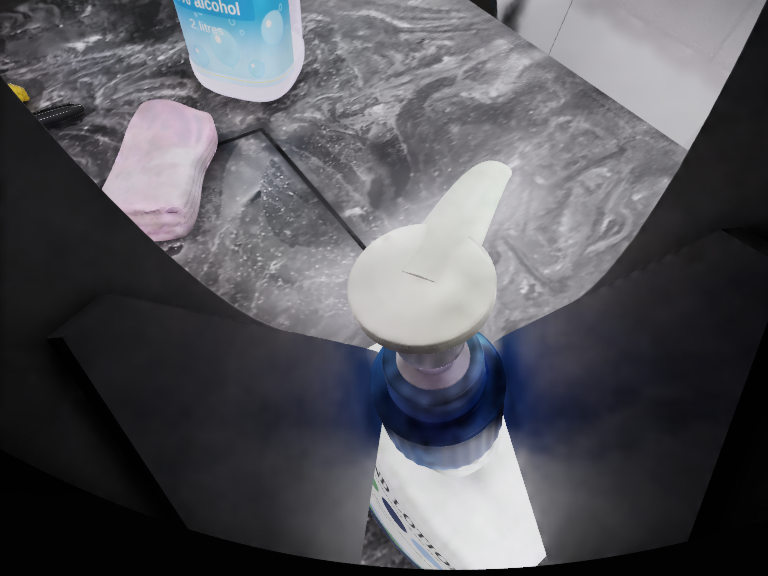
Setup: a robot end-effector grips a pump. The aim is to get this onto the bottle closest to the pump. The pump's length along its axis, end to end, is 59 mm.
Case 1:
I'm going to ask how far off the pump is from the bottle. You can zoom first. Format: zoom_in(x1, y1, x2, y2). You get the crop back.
zoom_in(298, 106, 768, 576)
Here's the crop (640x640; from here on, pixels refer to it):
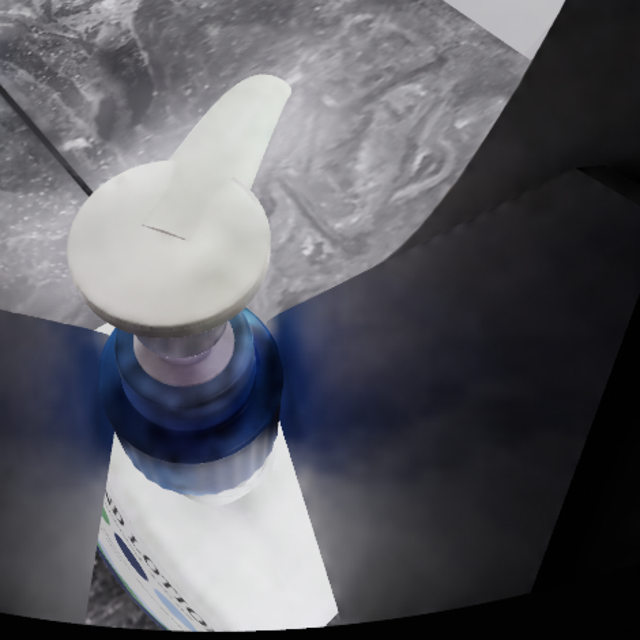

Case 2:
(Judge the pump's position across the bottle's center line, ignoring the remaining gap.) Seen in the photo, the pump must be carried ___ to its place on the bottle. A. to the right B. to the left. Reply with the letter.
A

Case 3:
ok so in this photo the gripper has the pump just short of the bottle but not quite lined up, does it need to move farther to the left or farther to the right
farther to the right

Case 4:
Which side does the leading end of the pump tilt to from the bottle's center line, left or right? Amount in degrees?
right, 15°

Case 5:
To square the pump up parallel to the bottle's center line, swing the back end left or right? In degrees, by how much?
right, 15°

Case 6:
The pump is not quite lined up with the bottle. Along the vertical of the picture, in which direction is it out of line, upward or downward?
Downward

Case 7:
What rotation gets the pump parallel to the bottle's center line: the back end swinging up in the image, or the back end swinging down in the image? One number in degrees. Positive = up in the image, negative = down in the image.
-4

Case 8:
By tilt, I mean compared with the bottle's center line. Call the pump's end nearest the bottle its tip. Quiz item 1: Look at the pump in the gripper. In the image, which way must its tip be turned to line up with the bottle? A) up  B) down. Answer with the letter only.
A
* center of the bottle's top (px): [221, 436]
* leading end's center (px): [196, 413]
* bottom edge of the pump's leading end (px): [202, 498]
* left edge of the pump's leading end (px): [117, 418]
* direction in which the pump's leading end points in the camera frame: [0.17, 0.58, 0.80]
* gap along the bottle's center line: 28.0 mm
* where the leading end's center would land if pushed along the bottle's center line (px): [170, 448]
